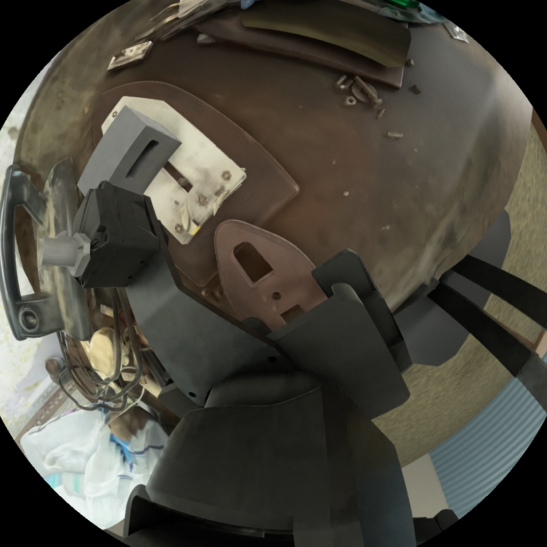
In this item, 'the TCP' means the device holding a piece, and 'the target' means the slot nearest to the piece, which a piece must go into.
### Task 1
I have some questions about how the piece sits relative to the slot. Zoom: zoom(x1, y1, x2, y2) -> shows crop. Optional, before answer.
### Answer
zoom(30, 120, 300, 390)
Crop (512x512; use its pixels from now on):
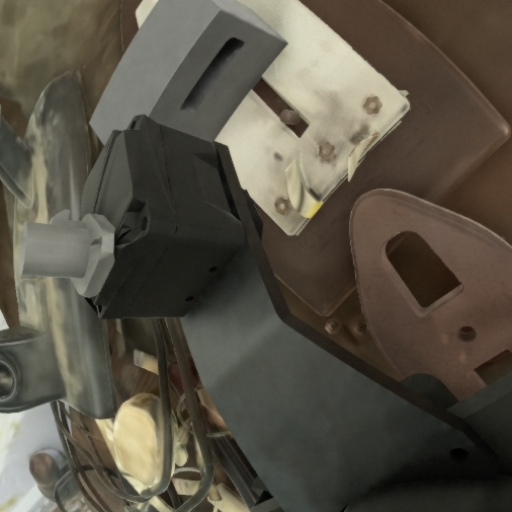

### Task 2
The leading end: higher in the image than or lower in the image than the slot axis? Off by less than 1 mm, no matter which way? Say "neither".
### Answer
Higher

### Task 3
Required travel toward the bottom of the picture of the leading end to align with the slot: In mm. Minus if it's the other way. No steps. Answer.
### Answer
+10

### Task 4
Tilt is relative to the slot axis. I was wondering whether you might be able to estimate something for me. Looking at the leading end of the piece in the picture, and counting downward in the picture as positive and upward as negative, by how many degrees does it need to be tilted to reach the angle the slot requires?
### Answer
+7°

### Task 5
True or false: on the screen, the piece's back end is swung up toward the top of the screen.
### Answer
False

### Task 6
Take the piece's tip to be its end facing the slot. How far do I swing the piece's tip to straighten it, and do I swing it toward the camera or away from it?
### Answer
4°, away from the camera

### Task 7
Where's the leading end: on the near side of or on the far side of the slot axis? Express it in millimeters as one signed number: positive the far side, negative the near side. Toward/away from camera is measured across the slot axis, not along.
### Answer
+19

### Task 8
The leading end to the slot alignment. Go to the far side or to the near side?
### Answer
Near side
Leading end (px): [362, 195]
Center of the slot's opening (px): [210, 76]
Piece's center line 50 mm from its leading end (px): [440, 296]
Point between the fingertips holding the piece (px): [483, 349]
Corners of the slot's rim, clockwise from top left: [230, 36], [245, 42], [194, 113], [177, 111]
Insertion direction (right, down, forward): [-0.69, -0.69, -0.20]
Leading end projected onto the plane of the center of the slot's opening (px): [244, 75]
